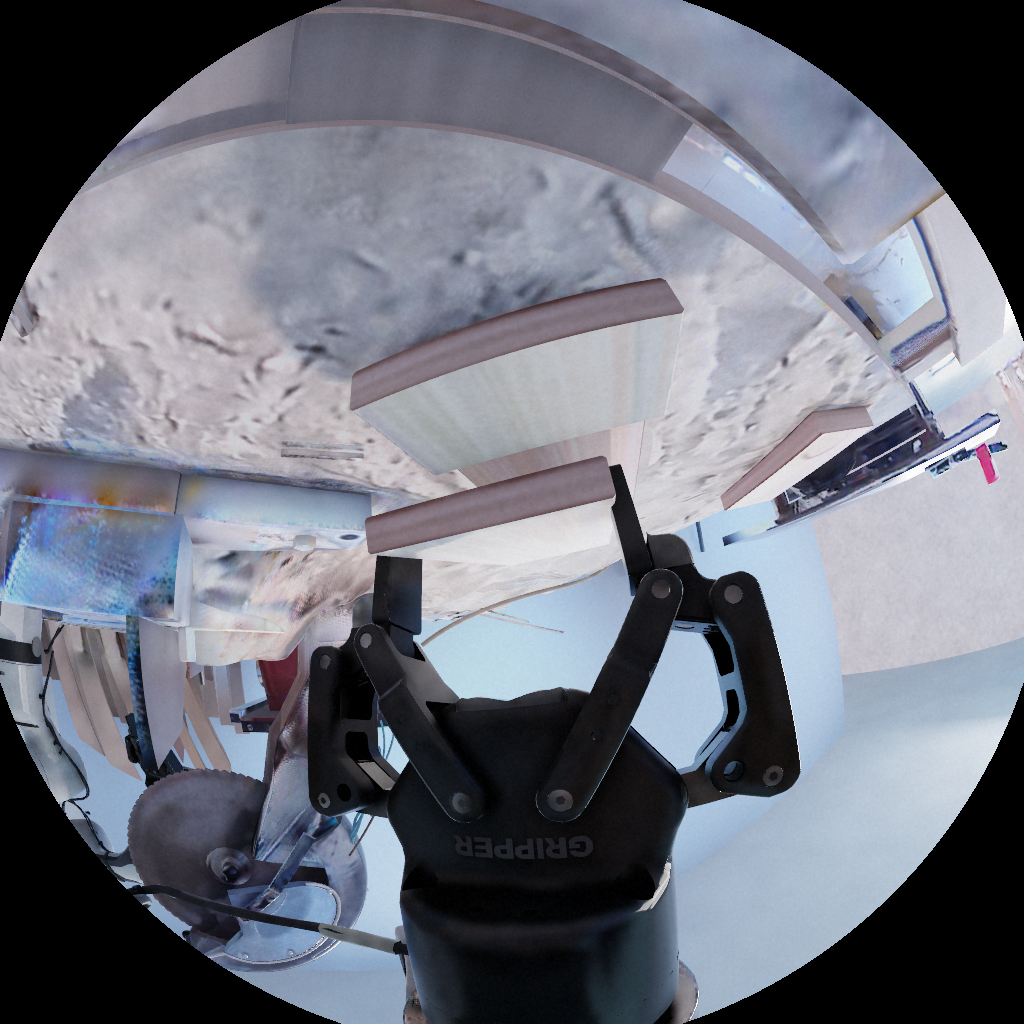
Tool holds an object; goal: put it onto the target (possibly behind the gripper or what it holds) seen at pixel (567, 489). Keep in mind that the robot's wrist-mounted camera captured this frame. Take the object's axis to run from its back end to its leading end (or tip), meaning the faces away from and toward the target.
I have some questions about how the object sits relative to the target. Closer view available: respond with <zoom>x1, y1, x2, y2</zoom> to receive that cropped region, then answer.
<zoom>270, 180, 820, 730</zoom>
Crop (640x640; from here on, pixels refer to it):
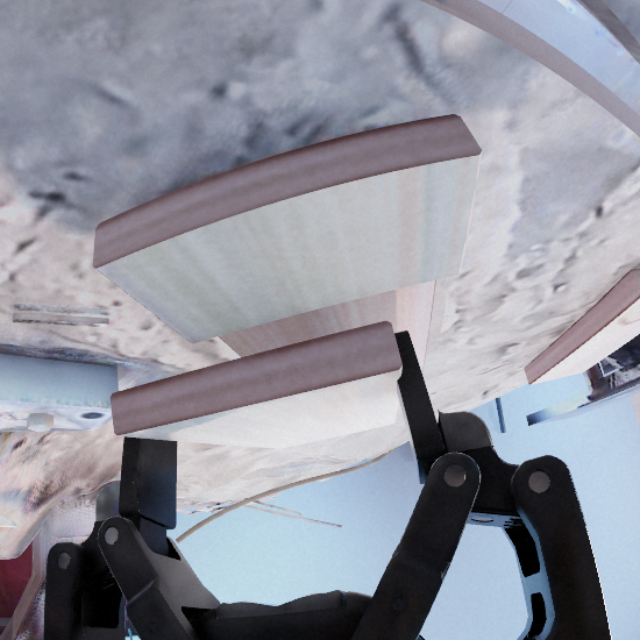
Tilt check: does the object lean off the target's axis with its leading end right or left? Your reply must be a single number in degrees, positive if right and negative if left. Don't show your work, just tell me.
-0.6
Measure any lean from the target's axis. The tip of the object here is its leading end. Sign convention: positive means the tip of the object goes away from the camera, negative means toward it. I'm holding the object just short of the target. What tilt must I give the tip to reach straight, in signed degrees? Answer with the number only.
5.9
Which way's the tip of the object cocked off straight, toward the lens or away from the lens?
Toward
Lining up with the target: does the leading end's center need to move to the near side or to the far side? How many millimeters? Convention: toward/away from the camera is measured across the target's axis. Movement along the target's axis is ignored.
3.0 mm to the near side
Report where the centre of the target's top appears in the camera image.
(345, 359)
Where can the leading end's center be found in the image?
(306, 401)
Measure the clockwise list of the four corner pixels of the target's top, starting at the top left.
(173, 299), (445, 225), (421, 388), (304, 415)
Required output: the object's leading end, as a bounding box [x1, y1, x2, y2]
[109, 319, 391, 430]
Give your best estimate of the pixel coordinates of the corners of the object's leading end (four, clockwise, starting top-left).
(109, 393), (390, 319), (391, 404), (276, 430)
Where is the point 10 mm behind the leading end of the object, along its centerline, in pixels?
(310, 424)
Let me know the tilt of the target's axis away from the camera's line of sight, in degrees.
70.7
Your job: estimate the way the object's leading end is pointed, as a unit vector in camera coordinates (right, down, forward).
[-0.19, -0.96, 0.20]
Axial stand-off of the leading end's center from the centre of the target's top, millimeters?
14.4 mm
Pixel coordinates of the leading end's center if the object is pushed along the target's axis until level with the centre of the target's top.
(300, 371)
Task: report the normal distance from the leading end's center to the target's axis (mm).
21.0
